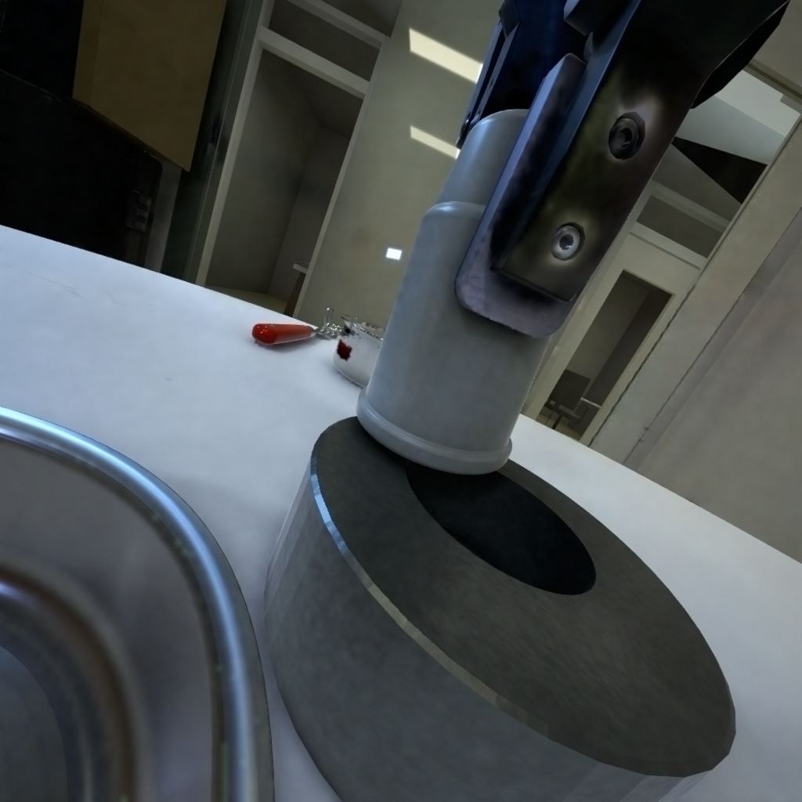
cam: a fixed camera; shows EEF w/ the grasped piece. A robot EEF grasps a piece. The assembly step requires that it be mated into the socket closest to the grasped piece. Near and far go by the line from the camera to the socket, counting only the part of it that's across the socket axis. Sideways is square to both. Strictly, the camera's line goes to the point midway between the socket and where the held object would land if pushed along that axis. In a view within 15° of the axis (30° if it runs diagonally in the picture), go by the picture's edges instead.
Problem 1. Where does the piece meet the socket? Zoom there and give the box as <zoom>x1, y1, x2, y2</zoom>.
<zoom>210, 210, 670, 670</zoom>
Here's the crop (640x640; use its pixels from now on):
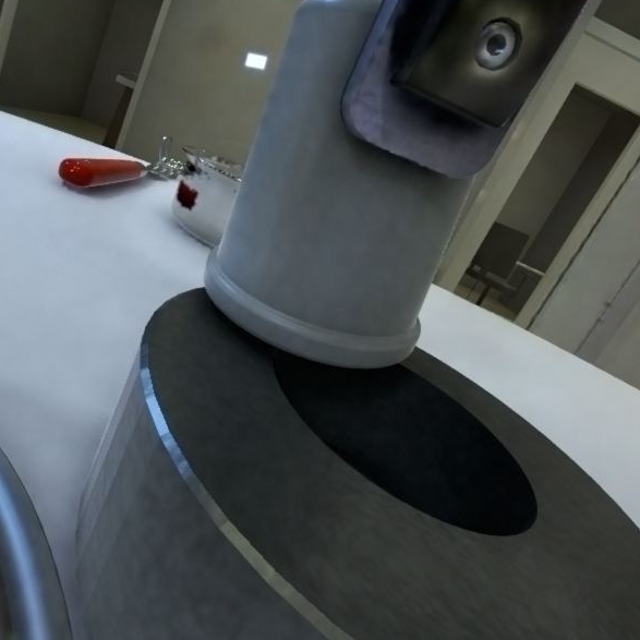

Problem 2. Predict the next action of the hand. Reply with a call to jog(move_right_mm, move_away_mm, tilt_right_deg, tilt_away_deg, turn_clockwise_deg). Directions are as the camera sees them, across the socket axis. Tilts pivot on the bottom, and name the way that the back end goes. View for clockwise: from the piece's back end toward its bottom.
jog(23.8, -14.0, 5, 7, 0)

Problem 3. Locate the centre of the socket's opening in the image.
(396, 410)

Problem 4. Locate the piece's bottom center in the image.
(307, 304)

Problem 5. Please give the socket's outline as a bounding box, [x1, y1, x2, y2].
[272, 333, 537, 535]

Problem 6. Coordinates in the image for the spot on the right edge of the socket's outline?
(533, 489)

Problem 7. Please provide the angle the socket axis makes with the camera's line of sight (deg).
67

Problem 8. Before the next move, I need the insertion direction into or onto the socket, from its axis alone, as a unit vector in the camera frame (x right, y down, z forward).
[-0.40, 0.88, 0.25]

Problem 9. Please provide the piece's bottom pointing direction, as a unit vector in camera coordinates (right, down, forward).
[-0.28, 0.89, 0.35]

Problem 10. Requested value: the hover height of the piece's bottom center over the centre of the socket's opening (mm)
4.7

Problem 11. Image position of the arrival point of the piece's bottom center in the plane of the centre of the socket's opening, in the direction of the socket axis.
(297, 322)
